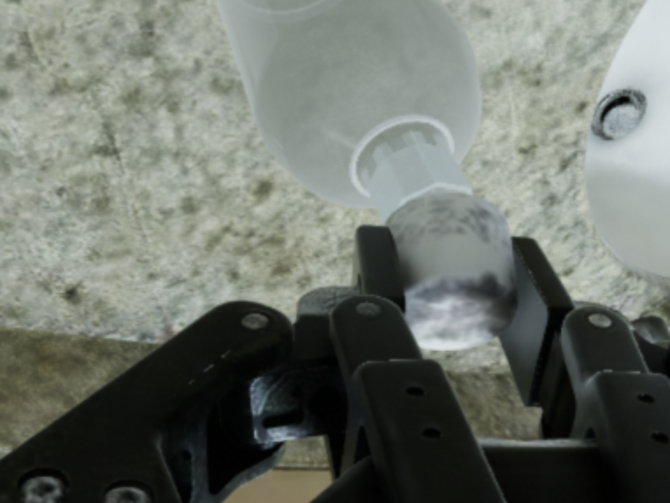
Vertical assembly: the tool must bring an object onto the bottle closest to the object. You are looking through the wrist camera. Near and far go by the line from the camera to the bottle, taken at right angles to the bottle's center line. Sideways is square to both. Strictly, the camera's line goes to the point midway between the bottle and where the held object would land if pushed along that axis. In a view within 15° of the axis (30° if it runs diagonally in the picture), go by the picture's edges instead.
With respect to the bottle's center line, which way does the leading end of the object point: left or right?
right
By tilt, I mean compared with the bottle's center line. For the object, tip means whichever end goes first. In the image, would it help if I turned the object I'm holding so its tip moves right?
No
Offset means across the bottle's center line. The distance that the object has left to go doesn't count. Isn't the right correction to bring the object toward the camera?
No
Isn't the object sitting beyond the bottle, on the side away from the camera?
No
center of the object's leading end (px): [445, 235]
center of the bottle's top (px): [432, 219]
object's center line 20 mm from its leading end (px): [451, 311]
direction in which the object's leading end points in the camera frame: [0.07, -0.80, 0.60]
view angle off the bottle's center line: 49.4°
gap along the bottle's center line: 8 mm
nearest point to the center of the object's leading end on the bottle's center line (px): [444, 244]
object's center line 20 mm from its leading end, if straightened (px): [478, 303]
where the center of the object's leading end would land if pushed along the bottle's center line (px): [433, 210]
